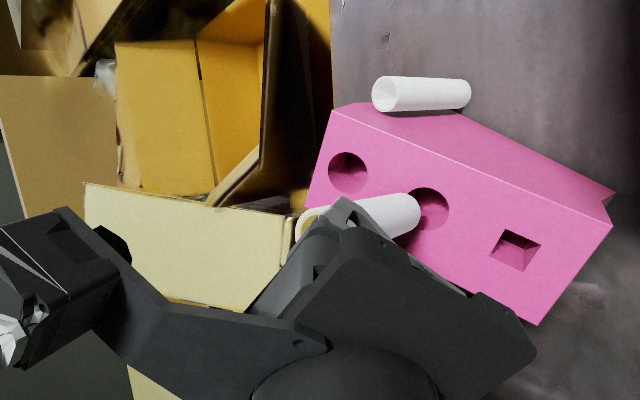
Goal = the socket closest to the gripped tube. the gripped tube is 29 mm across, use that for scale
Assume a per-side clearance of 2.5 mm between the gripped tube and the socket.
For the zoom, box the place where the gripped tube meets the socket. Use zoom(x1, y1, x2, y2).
zoom(340, 150, 490, 300)
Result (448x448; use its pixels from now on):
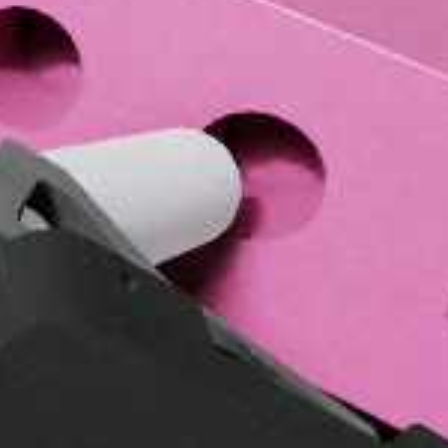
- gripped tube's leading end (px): [182, 187]
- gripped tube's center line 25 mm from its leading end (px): [142, 199]
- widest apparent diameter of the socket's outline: 143 px
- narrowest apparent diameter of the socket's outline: 126 px
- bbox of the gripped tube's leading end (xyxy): [127, 127, 240, 246]
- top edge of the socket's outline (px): [261, 112]
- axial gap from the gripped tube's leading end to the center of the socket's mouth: 0.0113 m

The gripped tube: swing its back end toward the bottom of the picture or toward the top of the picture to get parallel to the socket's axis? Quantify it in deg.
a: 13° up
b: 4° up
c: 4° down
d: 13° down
d

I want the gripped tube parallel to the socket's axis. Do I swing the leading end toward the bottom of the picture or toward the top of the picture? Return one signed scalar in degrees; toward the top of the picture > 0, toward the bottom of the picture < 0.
13
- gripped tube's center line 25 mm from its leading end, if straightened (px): [152, 226]
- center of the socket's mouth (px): [254, 177]

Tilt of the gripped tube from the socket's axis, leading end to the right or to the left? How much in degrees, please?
7° right

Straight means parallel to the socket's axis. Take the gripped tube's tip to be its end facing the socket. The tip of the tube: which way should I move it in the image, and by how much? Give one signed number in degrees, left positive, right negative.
7°
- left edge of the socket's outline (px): [186, 165]
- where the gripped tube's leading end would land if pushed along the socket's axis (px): [194, 171]
